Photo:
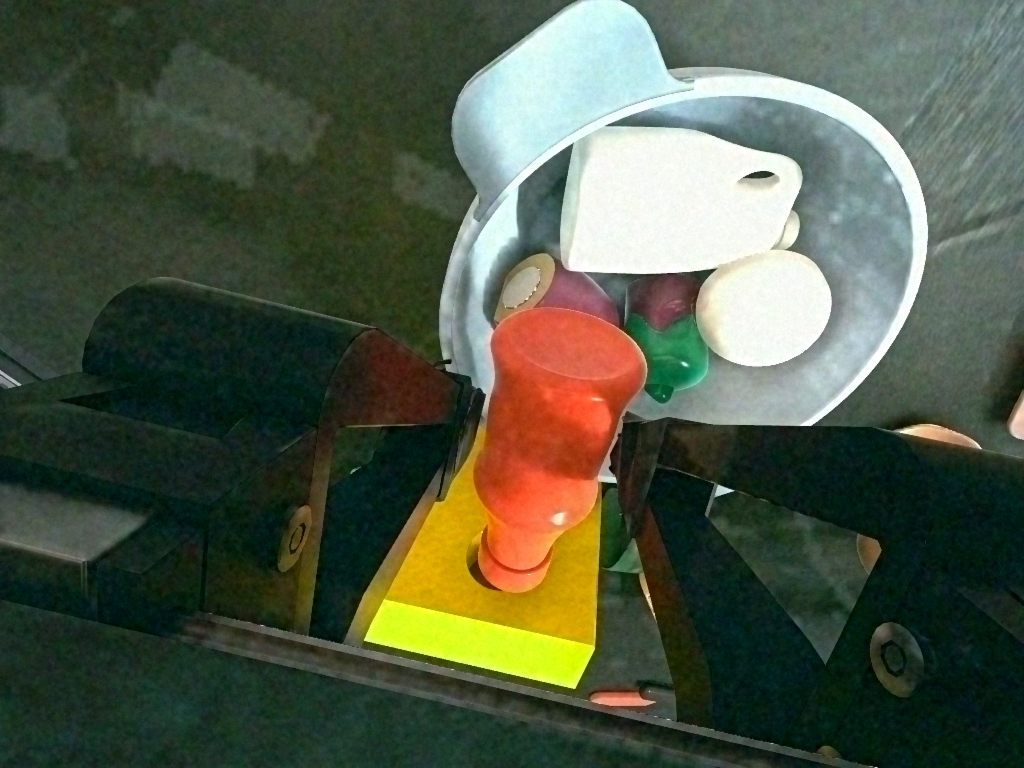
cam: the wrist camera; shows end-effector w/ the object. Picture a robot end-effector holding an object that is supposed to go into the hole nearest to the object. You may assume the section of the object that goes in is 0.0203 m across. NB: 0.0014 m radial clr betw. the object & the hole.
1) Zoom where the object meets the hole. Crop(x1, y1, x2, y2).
crop(300, 350, 680, 730)
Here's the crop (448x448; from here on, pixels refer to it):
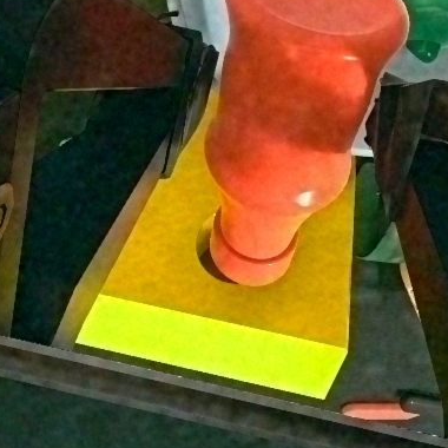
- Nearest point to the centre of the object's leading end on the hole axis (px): x=241, y=204
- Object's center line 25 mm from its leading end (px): x=268, y=183
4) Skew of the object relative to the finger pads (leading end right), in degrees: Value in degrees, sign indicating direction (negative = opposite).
1
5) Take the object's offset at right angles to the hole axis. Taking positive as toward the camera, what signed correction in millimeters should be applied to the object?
-12.2 mm
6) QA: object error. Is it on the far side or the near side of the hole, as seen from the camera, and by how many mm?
Near side, 12.2 mm
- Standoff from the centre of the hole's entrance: 20.1 mm
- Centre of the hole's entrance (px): x=236, y=244
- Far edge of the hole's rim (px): x=241, y=208
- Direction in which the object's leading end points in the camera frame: [-0.16, 0.80, 0.58]
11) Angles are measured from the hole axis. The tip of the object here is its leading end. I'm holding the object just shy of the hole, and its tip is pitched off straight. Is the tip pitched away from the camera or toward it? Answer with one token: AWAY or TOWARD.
TOWARD
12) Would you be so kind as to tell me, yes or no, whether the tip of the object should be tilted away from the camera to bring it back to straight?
Yes
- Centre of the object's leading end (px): x=250, y=249
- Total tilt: 7 deg
